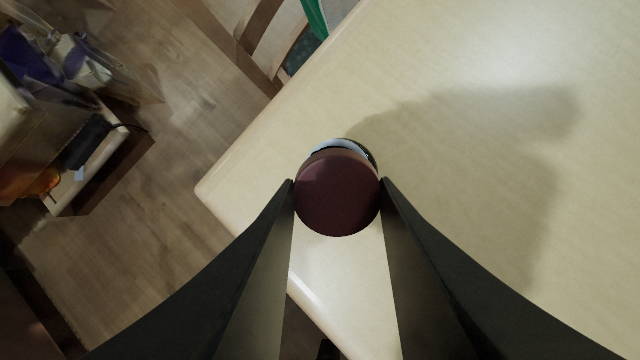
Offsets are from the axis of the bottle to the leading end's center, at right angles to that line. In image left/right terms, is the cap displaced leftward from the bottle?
No
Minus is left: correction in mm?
-1.8 mm
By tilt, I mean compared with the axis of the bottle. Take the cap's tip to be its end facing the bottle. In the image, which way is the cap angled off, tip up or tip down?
Tip up
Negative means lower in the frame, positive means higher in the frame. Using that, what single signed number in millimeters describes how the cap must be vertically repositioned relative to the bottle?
+9.3 mm
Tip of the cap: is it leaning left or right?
Left.
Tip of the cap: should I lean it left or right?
Right.
